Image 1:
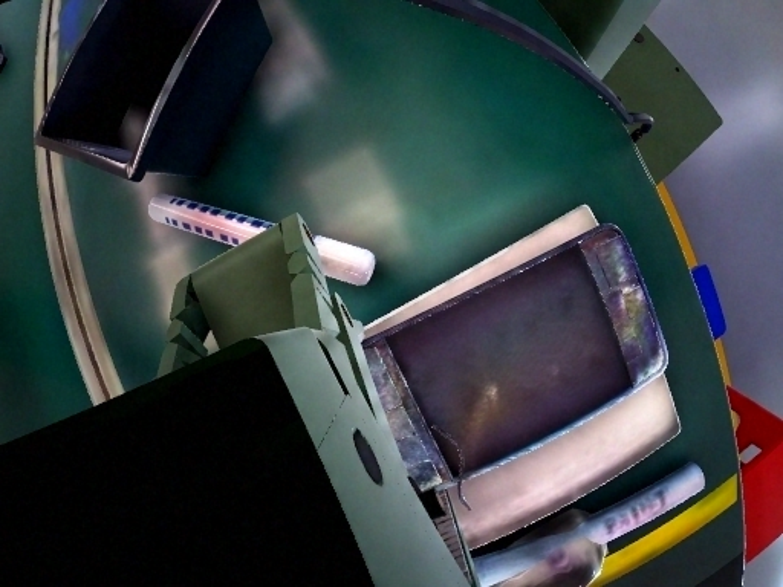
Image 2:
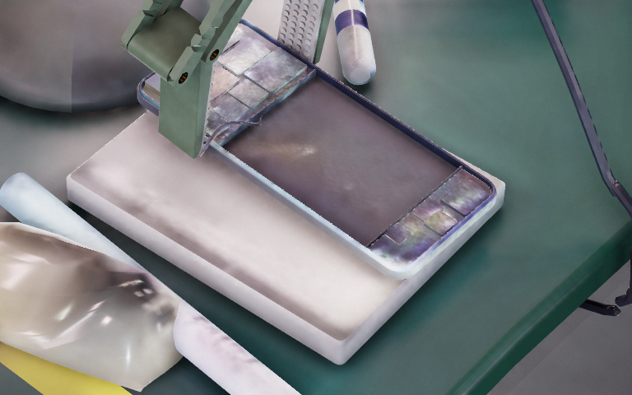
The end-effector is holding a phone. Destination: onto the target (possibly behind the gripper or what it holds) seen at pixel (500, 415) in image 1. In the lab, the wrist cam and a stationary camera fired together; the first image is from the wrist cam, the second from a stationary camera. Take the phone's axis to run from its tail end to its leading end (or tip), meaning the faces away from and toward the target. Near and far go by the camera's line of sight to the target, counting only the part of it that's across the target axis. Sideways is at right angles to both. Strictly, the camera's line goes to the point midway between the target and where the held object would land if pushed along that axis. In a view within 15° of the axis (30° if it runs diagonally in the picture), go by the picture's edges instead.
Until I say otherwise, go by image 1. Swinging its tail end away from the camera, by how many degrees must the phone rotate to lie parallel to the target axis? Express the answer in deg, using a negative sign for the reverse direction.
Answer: 0
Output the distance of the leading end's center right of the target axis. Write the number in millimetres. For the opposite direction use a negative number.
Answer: -0.7
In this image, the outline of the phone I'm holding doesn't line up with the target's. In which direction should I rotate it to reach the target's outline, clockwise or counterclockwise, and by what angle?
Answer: Counterclockwise, 3°.
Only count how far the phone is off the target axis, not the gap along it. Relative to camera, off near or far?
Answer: Near
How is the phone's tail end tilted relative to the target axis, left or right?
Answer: right
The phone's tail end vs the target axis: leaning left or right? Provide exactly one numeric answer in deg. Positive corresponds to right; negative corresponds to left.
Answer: 3
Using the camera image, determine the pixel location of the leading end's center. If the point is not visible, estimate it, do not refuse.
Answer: (483, 380)
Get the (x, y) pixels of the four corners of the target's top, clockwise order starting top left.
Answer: (279, 373), (587, 202), (683, 431), (409, 573)
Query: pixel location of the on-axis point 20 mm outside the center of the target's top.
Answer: (508, 431)
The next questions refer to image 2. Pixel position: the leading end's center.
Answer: (313, 147)
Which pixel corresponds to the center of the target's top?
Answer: (286, 179)
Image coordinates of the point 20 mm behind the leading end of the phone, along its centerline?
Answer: (316, 117)
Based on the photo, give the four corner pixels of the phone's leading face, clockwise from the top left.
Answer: (128, 97), (235, 21), (503, 198), (400, 288)
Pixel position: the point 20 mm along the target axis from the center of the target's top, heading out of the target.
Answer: (287, 149)
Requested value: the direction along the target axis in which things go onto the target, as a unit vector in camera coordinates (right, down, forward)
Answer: [-0.03, 0.69, 0.72]
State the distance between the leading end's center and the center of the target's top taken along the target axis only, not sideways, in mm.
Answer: 5.7 mm
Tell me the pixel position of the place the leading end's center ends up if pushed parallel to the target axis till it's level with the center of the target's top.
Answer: (313, 156)
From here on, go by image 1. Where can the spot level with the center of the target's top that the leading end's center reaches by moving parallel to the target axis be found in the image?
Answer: (481, 377)
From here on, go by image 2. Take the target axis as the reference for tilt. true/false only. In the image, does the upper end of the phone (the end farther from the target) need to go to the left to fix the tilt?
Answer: true
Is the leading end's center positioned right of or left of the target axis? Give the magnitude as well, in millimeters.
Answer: right, 12.3 mm
